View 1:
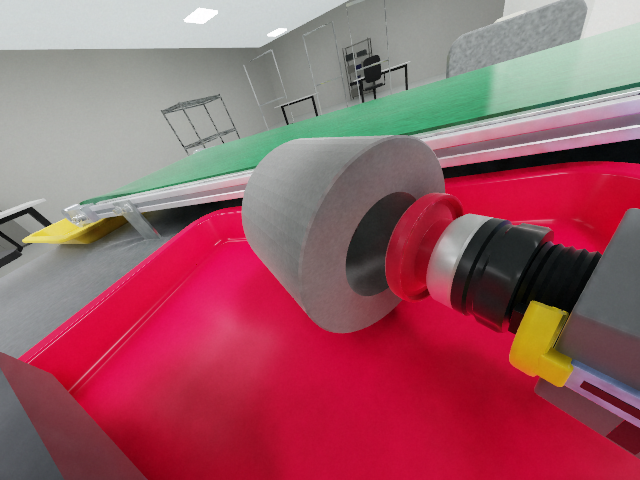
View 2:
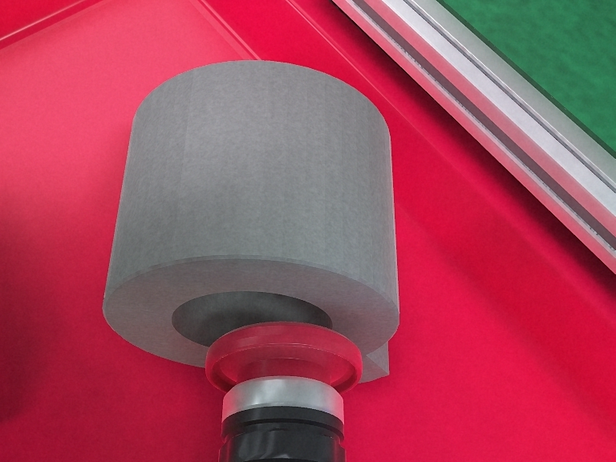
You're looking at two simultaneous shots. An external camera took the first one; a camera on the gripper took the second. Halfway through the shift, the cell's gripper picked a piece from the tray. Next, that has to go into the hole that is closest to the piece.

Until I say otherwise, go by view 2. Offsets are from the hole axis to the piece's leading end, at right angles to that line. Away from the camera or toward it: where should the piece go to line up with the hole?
Toward it
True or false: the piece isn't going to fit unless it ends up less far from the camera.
True
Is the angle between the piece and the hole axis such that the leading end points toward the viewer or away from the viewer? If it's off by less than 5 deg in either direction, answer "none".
none
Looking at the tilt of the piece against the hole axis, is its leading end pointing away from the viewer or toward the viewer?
away
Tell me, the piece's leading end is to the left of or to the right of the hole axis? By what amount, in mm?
right, 8 mm
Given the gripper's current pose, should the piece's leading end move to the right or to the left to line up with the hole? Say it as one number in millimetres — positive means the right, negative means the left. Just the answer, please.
-8
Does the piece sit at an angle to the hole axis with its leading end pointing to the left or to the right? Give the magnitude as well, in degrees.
left, 0.6 deg
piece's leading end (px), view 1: (414, 244)
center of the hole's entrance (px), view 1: (387, 247)
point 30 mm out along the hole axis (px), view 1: (479, 289)
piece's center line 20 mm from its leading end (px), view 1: (474, 265)
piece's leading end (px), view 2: (284, 347)
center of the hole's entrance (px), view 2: (252, 325)
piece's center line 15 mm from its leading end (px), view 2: (283, 403)
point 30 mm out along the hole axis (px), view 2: (245, 444)
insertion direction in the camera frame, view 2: [0.01, -0.87, 0.50]
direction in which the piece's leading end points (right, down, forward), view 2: [0.00, -0.84, 0.55]
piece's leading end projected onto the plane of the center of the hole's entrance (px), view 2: (284, 328)
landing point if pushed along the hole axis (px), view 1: (402, 240)
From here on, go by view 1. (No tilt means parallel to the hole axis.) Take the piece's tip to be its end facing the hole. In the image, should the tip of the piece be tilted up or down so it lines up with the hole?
up
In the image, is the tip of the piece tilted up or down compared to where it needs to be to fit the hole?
down
